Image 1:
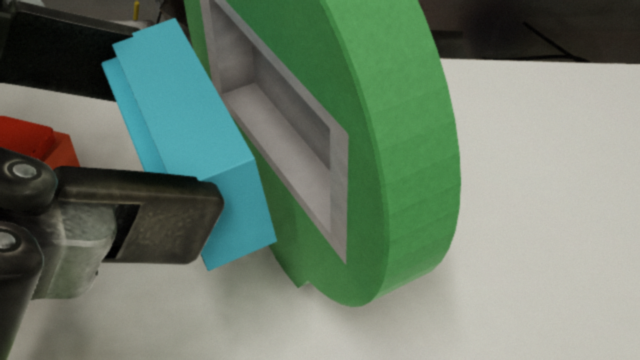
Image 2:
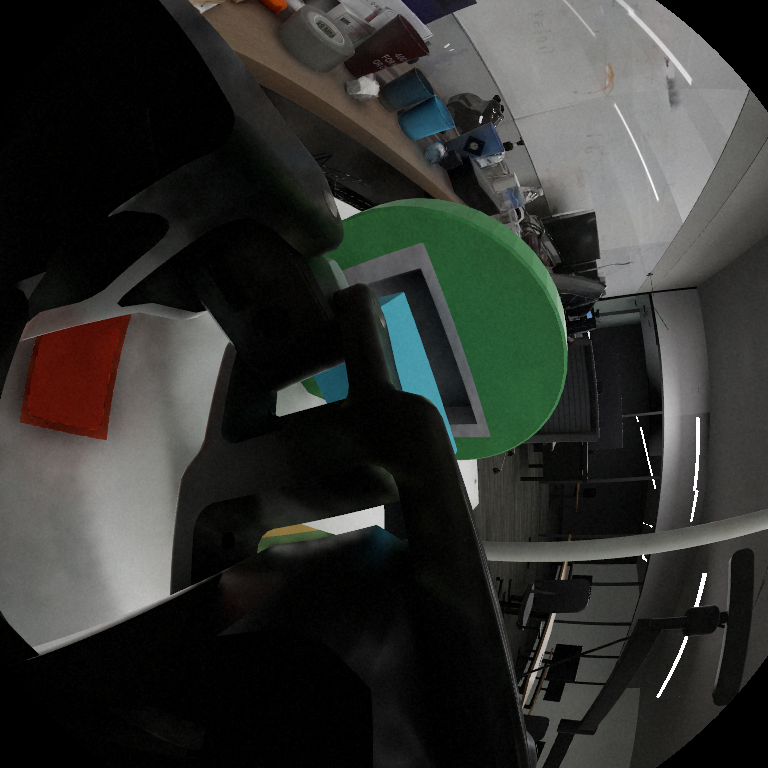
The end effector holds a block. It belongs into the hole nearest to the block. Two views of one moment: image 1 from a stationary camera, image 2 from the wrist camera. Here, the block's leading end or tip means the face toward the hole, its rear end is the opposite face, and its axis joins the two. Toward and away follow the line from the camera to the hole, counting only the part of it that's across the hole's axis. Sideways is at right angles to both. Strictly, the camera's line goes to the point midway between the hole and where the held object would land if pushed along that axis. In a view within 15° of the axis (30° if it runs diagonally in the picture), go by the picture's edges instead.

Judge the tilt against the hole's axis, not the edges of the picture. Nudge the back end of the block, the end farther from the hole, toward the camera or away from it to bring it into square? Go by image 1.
Toward the camera
